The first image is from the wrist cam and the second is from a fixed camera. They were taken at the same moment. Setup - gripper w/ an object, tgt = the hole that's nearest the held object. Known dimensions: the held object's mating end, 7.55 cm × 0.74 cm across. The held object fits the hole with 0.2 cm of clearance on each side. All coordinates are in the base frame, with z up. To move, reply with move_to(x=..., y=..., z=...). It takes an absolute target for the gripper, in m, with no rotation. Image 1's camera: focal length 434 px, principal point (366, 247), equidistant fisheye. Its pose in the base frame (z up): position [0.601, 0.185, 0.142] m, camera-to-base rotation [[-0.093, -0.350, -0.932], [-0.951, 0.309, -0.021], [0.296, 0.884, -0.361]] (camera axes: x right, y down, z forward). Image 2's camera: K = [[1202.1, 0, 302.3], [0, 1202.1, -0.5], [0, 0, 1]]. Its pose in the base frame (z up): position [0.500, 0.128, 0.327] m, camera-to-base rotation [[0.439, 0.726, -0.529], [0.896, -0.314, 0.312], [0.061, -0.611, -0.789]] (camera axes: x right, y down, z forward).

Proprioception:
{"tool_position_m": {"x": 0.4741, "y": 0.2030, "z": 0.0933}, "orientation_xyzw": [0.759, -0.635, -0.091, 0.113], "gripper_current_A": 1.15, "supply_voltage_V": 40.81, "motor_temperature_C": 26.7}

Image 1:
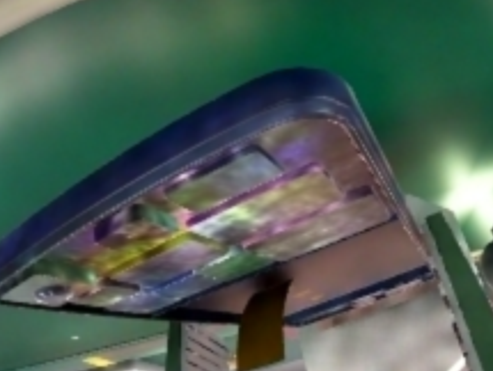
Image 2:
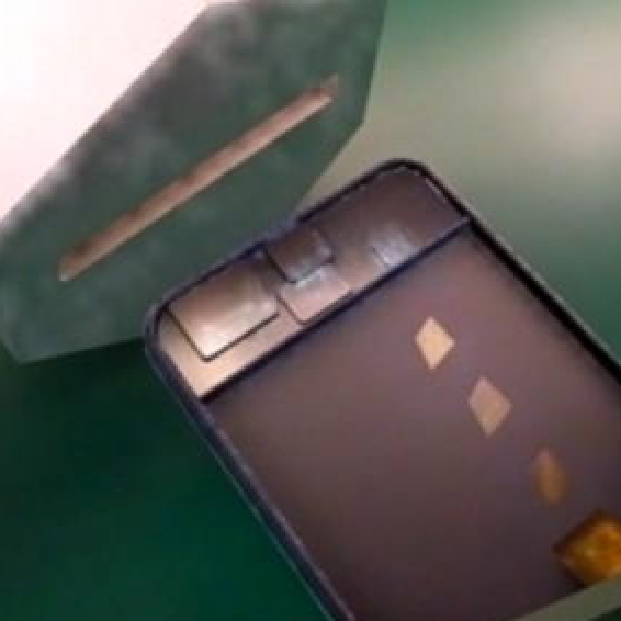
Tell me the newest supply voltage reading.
40.81 V
